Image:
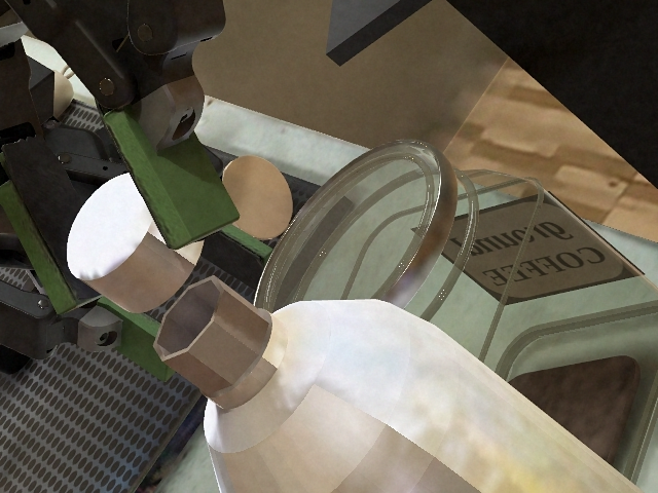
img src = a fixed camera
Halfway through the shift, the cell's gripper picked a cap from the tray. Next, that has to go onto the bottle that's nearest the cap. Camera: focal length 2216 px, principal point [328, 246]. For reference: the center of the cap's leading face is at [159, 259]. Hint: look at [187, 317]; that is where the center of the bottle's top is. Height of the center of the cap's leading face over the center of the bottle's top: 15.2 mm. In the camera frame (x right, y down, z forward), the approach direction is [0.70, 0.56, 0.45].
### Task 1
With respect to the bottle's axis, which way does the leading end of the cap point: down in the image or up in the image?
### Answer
up

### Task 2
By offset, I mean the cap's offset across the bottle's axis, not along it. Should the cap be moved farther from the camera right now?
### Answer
No

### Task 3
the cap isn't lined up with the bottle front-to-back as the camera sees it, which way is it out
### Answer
back, away from the camera

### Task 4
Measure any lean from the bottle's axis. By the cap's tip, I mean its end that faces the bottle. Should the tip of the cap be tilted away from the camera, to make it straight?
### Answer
No

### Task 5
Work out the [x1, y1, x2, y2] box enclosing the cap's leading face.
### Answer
[115, 206, 205, 313]

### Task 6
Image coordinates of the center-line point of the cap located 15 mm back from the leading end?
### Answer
[120, 231]

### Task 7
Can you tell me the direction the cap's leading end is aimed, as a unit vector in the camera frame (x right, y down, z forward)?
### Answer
[0.64, 0.49, 0.59]

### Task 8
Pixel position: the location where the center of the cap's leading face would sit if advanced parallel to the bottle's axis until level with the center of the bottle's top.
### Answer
[200, 290]
